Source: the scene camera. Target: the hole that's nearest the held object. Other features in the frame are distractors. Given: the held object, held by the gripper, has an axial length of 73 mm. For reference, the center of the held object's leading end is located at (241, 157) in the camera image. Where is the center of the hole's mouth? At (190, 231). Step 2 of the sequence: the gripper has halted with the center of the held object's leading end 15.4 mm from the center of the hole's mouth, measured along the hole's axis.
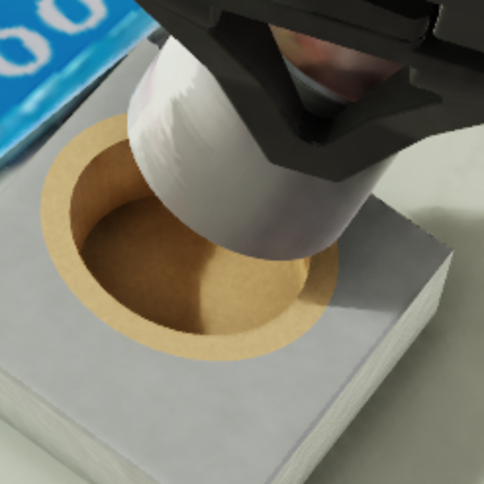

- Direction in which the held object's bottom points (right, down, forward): [-0.41, 0.41, 0.82]
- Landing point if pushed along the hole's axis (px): (240, 190)
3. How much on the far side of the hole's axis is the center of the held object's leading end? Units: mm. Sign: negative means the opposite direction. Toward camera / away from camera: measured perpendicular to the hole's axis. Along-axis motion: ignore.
9.4
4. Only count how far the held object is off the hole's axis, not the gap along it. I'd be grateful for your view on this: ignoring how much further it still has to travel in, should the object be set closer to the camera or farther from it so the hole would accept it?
closer
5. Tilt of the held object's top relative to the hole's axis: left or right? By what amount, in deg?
Right, 17 degrees
